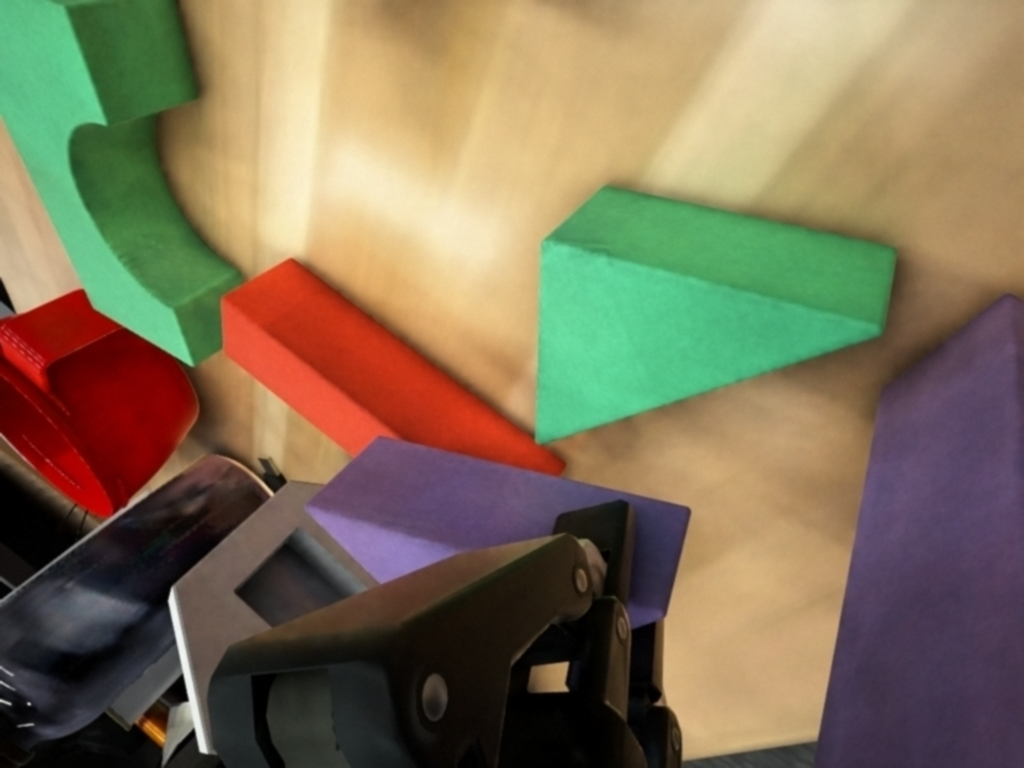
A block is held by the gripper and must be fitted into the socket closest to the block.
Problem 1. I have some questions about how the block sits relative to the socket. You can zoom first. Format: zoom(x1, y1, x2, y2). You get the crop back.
zoom(120, 278, 610, 768)
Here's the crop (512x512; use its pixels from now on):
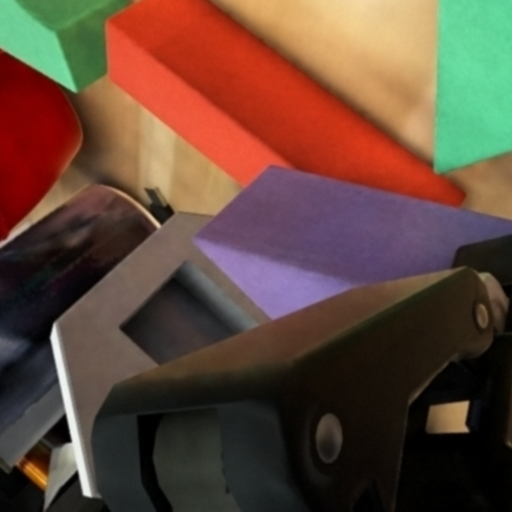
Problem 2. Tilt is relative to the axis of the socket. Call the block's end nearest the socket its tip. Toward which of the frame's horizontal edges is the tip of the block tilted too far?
Toward the bottom edge
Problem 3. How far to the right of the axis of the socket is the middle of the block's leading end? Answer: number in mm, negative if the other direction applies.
3.5
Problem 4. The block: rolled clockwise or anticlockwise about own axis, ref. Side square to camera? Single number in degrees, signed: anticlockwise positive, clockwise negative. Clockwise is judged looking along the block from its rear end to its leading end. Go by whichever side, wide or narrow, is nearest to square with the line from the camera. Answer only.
17.6
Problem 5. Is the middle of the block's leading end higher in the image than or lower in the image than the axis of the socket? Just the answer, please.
Higher
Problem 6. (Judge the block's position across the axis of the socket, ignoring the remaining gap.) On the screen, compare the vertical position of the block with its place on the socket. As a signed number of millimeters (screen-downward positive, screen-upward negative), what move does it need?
+3.0 mm
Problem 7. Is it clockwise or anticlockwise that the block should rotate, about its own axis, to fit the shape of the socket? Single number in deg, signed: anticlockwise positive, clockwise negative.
0.2
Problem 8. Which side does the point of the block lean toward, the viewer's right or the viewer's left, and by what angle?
The viewer's left, 9.2°
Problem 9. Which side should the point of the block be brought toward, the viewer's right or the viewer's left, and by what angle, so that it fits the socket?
The viewer's right, 9.2°
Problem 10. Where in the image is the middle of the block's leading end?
(317, 286)
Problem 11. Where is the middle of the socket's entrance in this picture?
(218, 350)
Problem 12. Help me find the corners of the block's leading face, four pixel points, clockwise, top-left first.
(188, 240), (268, 165), (424, 323), (374, 422)
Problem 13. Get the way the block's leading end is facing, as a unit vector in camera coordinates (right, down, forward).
[-0.61, 0.51, 0.61]
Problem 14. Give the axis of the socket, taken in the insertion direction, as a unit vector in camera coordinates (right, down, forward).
[-0.48, 0.45, 0.75]
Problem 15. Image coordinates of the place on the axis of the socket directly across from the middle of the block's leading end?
(306, 294)
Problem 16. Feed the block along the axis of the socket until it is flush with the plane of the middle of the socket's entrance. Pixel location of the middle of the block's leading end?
(227, 343)
